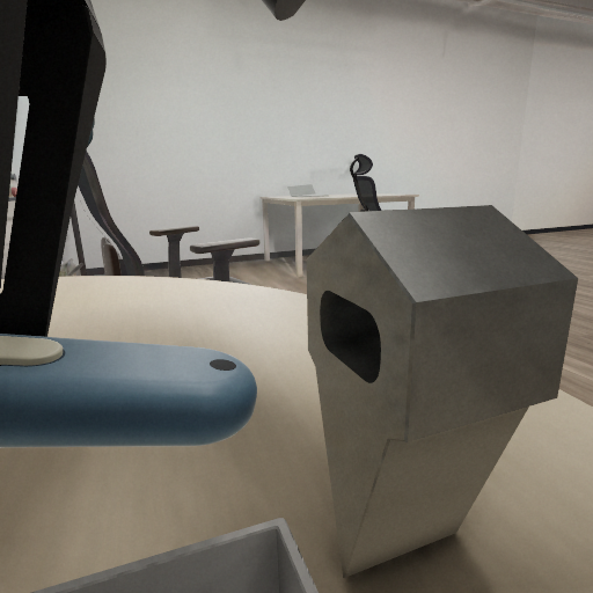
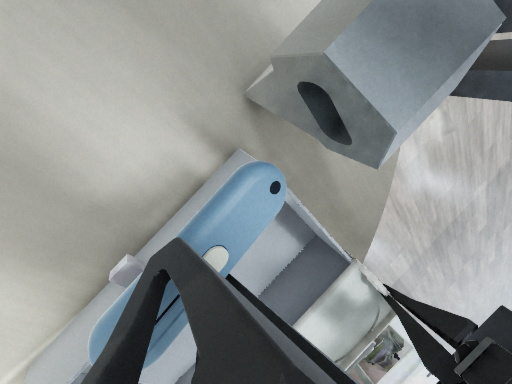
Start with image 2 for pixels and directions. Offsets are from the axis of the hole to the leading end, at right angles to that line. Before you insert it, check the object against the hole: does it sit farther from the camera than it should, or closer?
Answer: Farther

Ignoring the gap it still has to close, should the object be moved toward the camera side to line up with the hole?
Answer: Yes

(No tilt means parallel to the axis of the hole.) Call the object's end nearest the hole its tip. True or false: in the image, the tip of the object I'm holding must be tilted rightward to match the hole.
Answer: True

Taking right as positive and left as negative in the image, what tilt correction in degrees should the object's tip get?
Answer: 2°

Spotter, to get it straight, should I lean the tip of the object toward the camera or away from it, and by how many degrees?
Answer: Toward the camera, 13°

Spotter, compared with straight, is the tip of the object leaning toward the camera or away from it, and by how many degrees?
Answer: Away from the camera, 13°
